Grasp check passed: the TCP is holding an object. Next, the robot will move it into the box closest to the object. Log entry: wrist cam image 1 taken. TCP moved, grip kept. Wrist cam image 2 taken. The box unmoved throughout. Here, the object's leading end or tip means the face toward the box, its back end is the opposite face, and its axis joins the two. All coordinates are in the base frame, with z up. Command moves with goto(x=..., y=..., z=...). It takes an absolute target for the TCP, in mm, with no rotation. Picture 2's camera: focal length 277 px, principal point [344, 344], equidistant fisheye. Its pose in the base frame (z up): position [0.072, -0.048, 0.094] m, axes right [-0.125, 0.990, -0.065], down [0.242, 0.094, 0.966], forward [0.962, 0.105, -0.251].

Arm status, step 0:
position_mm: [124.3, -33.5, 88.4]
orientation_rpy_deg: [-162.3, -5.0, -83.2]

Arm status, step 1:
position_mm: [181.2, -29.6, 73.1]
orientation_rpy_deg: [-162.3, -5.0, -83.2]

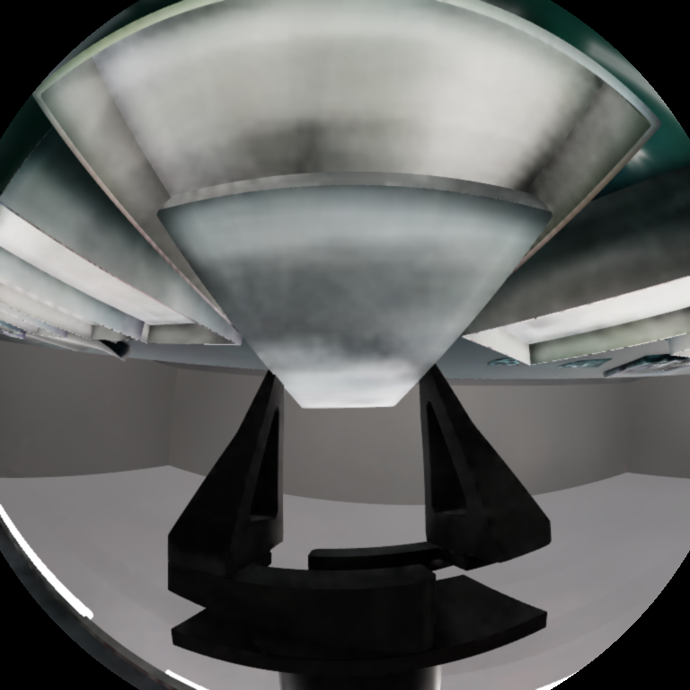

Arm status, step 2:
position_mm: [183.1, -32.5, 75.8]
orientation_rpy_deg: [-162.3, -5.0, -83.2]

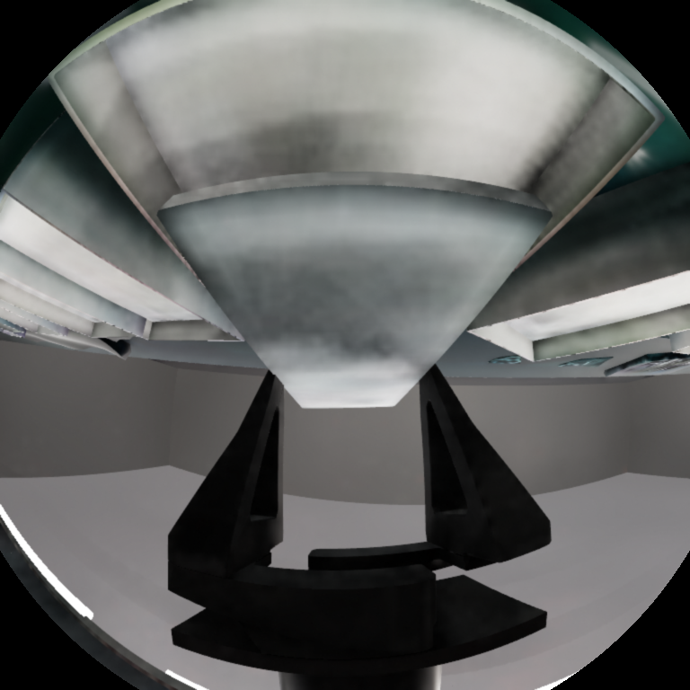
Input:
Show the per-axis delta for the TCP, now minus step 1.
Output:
[1.9, -2.9, 2.7]
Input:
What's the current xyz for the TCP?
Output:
[183.1, -32.5, 75.8]
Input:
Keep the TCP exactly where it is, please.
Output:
goto(x=183.1, y=-32.5, z=75.8)
